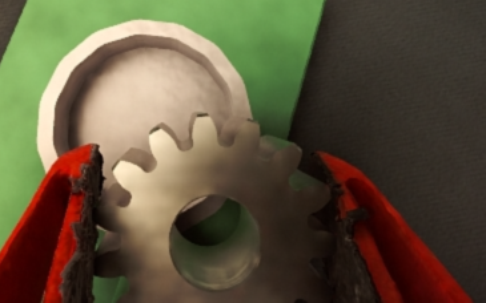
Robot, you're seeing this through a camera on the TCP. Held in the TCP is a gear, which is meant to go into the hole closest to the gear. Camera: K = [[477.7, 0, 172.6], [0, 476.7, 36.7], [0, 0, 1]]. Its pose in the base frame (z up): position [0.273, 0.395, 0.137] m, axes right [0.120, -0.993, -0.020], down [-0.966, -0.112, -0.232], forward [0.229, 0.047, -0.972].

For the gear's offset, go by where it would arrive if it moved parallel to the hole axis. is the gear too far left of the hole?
no
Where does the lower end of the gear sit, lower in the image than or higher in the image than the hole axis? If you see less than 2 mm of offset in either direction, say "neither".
Lower
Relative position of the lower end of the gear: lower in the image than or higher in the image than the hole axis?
Lower
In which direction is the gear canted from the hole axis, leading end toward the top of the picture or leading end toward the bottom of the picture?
Up
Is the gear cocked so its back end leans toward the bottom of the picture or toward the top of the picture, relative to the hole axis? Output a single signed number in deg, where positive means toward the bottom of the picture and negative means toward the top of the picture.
5.2
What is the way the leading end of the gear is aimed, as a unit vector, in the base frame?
[0.09, 0.02, -1.00]
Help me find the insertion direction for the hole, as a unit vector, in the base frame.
[0.00, 0.00, -1.00]
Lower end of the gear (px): [206, 209]
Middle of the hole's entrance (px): [144, 123]
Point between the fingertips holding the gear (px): [209, 176]
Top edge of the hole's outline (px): [145, 33]
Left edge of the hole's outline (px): [52, 123]
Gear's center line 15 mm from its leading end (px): [211, 227]
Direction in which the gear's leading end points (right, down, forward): [0.01, 0.14, 0.99]
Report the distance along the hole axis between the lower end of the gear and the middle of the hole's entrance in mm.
Hard to tell when looking along the axis: about 2 to 15 mm. A look from the side would settle it.
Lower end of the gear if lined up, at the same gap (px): [143, 122]
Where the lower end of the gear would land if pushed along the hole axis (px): [205, 207]
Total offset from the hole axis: 23.5 mm
